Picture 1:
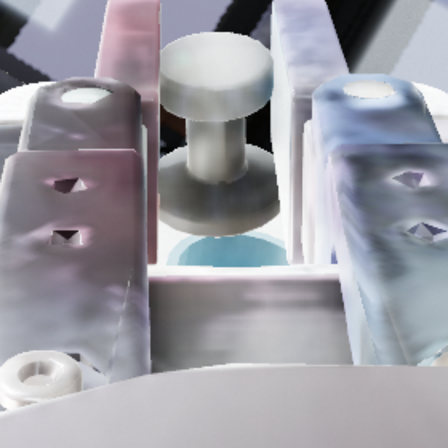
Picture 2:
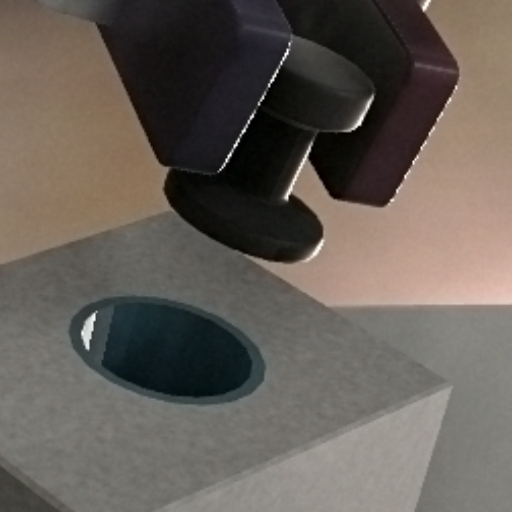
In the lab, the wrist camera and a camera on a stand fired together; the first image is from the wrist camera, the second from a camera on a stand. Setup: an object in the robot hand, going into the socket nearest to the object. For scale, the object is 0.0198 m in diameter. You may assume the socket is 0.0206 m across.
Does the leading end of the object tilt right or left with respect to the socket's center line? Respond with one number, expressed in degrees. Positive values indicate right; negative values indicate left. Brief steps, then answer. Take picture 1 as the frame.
Leading end at [217, 196]
20 mm back along its center line: [214, 71]
If it were straight, that would be at [244, 72]
The difference has a component of 29.7 px left
At about 7.48 px/mm, that's 29.7 / 7.48 = 4.0 mm
Its rear end leans asin(4.0 / 20) = 12° that way, so its leading end points right
Final answer: 12
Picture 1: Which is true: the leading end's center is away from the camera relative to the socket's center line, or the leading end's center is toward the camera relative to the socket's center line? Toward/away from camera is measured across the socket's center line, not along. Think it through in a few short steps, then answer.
Picture 1: leading end at [217, 196], socket at [246, 277]
Picture 2: leading end at [238, 221], socket at [166, 348]
Let g be the gap along the axis, d the offset away from picture 1's camera, and s the offset to the right in picture 1
s ≈ -6.4 mm
In picture 1 it looks 9.7 mm out along the axis: 0.8 g + 0.6 d + 0.01 s = 9.7
In picture 2 it looks 16.8 mm out along the axis: 0.87 g - 0.48 d - 0.16 s = 16.8
Solving: g = 15.6 mm, d = -4.6 mm
Final answer: toward
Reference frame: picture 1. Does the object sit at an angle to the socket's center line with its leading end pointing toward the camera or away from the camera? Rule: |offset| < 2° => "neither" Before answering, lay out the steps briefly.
If it were straight, the object would be seen about 56° from end-on
It's seen about 55° from end-on
Its rear end leans 56 - 55 = 1° toward the camera, so its leading end points away from the camera
Final answer: neither
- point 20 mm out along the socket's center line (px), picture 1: [272, 164]
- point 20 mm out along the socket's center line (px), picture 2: [201, 203]
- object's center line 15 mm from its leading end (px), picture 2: [288, 113]
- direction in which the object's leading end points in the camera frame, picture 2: [-0.33, 0.87, 0.36]
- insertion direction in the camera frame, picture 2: [-0.14, 0.90, 0.42]
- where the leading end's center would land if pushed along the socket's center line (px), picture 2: [210, 332]
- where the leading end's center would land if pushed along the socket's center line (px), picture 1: [198, 287]
